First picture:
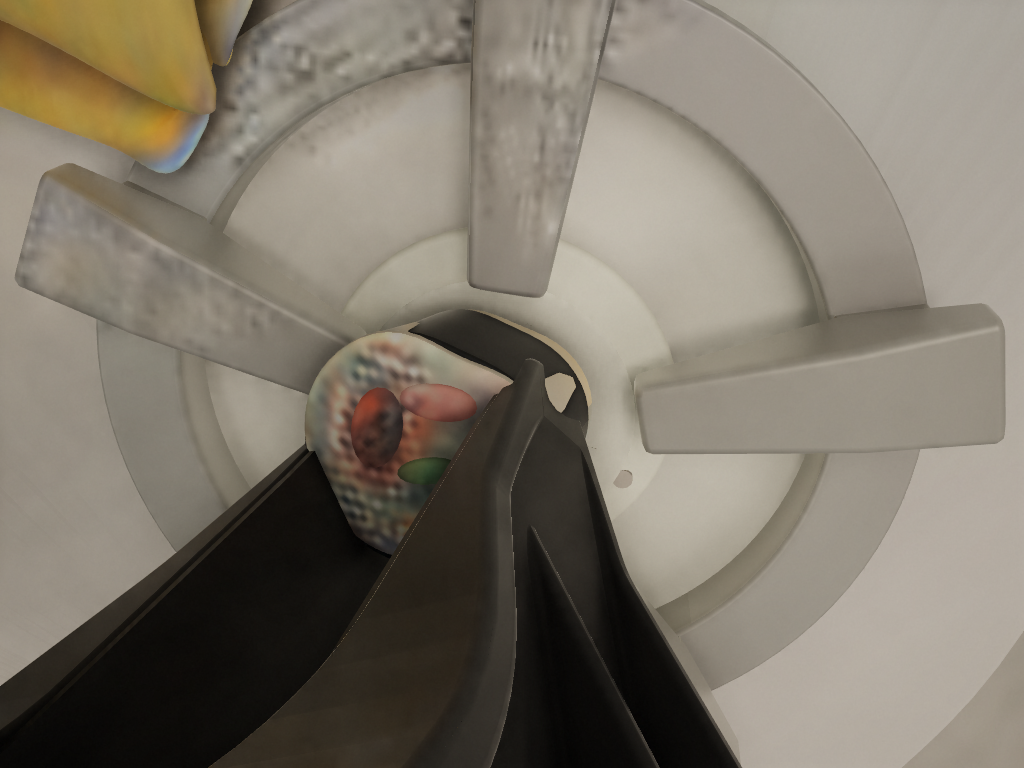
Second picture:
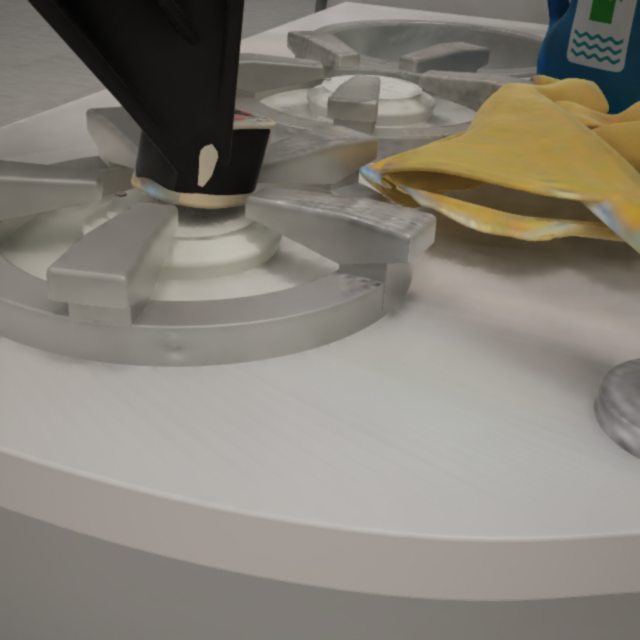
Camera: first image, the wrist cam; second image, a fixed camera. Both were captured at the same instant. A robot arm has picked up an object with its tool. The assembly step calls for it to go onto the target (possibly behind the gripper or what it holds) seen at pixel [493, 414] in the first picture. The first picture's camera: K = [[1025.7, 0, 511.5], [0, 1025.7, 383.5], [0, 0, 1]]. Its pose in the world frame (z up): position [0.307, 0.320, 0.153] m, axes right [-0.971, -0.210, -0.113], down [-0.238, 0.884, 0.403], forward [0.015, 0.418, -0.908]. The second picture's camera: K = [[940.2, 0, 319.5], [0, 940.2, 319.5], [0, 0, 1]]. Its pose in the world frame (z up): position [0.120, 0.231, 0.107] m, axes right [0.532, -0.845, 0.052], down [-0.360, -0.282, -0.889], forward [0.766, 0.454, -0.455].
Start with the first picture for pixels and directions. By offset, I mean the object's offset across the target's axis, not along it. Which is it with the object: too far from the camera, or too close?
Too close to the camera, 2 mm.
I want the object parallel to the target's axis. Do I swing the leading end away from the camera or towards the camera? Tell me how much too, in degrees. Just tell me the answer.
1° towards
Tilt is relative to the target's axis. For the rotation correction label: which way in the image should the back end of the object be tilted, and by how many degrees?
Right, 10°
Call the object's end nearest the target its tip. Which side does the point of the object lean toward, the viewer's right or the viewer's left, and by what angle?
The viewer's right, 10°
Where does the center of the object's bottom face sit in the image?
(490, 413)
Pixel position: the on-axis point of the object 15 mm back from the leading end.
(458, 454)
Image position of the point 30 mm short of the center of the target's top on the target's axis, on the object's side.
(462, 517)
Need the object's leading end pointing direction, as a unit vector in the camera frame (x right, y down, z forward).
[0.27, -0.34, 0.90]
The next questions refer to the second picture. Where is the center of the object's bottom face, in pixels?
(190, 194)
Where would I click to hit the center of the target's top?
(184, 207)
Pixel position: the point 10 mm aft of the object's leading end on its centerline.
(194, 158)
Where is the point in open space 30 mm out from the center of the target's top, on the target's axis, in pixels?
(182, 99)
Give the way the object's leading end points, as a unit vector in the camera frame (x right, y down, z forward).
[-0.16, 0.93, 0.33]
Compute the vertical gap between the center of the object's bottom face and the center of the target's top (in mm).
4
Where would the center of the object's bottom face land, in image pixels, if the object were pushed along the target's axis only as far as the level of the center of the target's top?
(190, 208)
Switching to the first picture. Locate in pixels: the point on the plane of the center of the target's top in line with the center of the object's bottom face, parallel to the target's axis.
(494, 402)
